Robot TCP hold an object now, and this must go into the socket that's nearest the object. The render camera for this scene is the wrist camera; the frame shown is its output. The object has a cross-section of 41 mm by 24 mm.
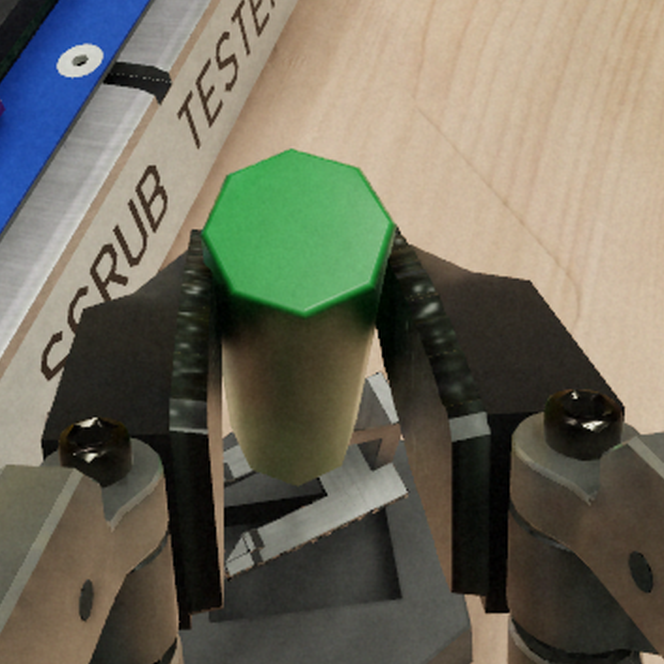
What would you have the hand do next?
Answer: Swing the object's rear end 5° left and 12° to the far side, pivoting on its lower end. Turn it 19° clockwise, as seen from its rear end. Move the object 4.5 mm left and 2.8 mm to the near side. Then slide it straight in.

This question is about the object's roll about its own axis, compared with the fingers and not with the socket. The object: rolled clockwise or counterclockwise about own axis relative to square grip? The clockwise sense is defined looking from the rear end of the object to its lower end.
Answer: counterclockwise
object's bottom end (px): [293, 484]
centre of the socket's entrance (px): [297, 552]
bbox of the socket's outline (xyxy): [202, 484, 402, 623]
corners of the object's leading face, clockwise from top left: [182, 473], [353, 395], [408, 496], [228, 582]
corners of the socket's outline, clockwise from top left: [202, 510], [381, 484], [402, 598], [209, 623]
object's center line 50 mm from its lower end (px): [296, 410]
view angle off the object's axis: 14°
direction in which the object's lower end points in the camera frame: [0.08, 0.52, 0.85]
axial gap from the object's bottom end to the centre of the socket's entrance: 27.4 mm
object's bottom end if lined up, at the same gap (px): [278, 504]
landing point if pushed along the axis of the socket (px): [311, 533]
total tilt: 13°
